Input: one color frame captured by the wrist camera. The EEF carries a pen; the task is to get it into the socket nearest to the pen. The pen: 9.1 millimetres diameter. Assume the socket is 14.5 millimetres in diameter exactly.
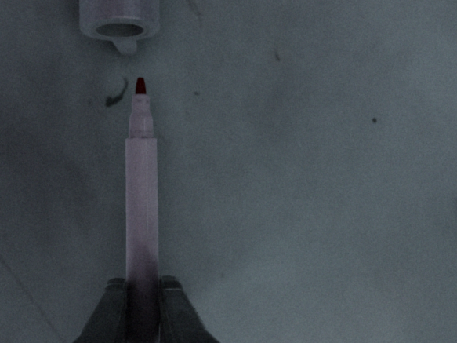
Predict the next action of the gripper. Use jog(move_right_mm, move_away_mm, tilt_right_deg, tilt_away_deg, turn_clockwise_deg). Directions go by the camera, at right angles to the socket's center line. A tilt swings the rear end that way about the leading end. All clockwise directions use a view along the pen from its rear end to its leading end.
jog(-6.0, 2.5, 0, 0, 0)
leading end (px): (140, 77)
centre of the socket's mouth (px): (119, 30)
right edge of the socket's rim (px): (143, 30)
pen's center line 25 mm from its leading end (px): (141, 161)
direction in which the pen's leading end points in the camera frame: [-0.01, -1.00, 0.10]
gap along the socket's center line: 1.51 cm
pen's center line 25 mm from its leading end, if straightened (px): (142, 161)
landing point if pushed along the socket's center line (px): (139, 28)
